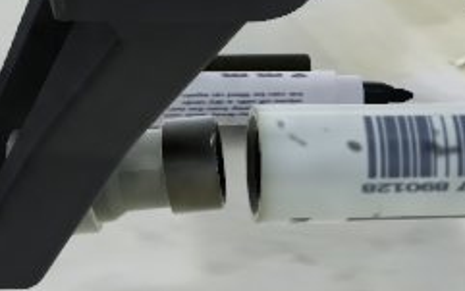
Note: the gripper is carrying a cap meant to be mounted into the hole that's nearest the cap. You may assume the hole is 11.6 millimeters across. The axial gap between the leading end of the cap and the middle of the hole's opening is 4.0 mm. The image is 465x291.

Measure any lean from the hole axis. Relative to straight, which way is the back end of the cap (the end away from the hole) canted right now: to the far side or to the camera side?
Far side

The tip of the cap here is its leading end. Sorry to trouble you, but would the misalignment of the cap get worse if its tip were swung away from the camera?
No

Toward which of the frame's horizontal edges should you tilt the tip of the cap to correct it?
Toward the bottom edge

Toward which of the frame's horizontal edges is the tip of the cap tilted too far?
Toward the top edge
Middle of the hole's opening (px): (253, 164)
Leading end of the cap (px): (220, 162)
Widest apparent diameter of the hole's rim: 99 px
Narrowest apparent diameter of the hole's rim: 14 px
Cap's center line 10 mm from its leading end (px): (138, 171)
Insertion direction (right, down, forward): [0.98, -0.03, 0.21]
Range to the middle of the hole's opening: 20.2 cm
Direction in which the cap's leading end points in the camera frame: [0.99, -0.10, 0.02]
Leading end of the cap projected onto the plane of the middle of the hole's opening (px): (253, 161)
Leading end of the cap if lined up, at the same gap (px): (220, 165)
